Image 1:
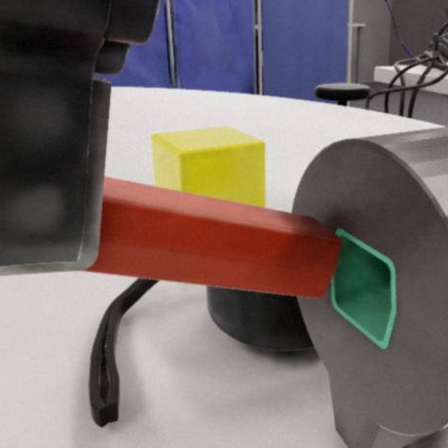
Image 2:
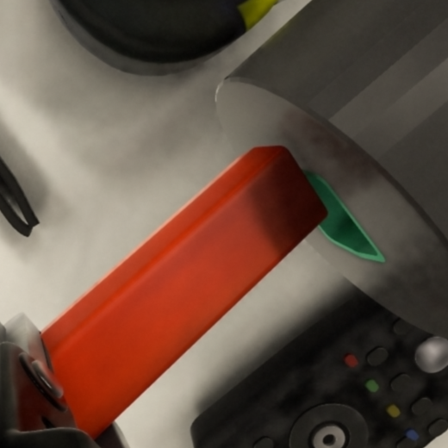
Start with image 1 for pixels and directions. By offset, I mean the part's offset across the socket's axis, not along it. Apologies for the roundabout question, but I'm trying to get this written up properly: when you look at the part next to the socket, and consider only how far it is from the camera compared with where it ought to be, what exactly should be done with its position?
Move it closer to the camera
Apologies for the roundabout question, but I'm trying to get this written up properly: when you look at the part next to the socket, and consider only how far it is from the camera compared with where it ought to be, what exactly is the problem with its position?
It's too far from the camera
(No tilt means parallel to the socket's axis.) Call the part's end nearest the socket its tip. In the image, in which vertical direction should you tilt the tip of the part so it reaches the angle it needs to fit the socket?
Up
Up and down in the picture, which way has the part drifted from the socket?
Up
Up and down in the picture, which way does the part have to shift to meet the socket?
Down
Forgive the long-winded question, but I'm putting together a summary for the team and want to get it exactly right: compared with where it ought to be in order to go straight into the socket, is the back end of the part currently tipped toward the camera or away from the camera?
Toward
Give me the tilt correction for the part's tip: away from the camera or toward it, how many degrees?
Toward the camera, 7°
